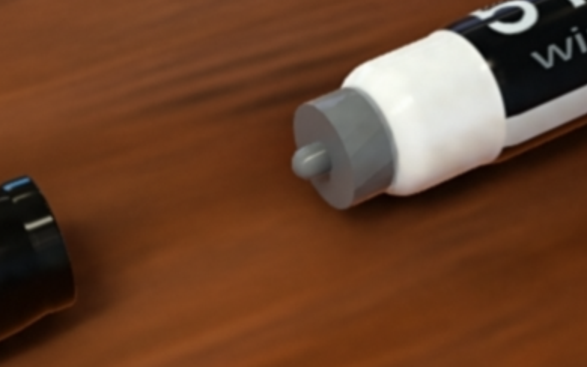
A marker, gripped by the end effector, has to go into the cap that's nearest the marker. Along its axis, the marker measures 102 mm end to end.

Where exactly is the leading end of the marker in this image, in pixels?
[293, 169]

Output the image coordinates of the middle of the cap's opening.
[49, 239]

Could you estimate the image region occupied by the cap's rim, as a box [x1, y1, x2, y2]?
[24, 180, 74, 297]

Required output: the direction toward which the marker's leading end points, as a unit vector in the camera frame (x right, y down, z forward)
[-0.89, 0.39, -0.23]

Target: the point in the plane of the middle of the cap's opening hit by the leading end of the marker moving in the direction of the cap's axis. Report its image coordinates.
[60, 257]

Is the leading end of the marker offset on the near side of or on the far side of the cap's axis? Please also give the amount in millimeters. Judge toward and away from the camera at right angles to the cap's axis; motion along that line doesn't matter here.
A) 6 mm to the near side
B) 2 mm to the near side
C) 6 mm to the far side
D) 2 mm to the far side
B

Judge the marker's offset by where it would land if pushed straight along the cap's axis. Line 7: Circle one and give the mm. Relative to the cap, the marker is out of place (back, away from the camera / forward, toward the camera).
Forward, toward the camera, 2 mm

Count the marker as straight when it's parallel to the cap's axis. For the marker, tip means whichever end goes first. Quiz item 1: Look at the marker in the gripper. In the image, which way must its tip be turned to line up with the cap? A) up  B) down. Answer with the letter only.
A

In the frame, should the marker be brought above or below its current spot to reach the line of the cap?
Above

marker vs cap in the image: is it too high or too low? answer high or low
low

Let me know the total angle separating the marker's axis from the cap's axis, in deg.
2
